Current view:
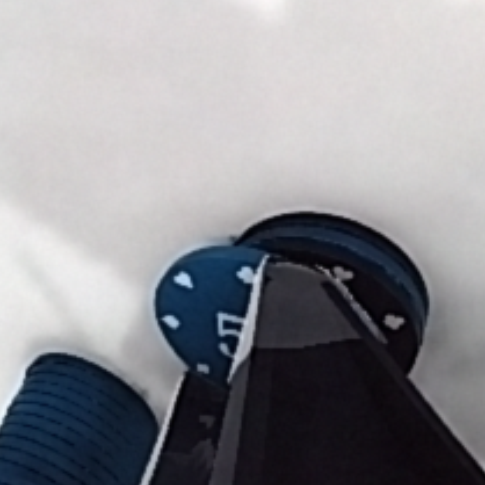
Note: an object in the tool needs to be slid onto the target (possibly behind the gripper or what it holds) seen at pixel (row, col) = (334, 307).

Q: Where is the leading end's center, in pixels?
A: (263, 331)
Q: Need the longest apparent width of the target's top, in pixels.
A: 219 px
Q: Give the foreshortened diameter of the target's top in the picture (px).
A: 146 px
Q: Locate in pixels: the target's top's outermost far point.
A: (278, 393)
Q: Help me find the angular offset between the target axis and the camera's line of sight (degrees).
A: 49 deg
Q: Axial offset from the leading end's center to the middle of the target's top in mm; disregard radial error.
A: 3.9 mm
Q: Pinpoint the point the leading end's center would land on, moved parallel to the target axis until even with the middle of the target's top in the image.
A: (270, 315)
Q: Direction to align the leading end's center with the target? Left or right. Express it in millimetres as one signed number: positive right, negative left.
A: 7.2
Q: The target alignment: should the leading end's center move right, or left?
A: right
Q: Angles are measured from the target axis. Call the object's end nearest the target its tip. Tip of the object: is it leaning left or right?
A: Right.
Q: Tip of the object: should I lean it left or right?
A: Left.
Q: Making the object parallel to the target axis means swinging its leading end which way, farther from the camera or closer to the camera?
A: farther
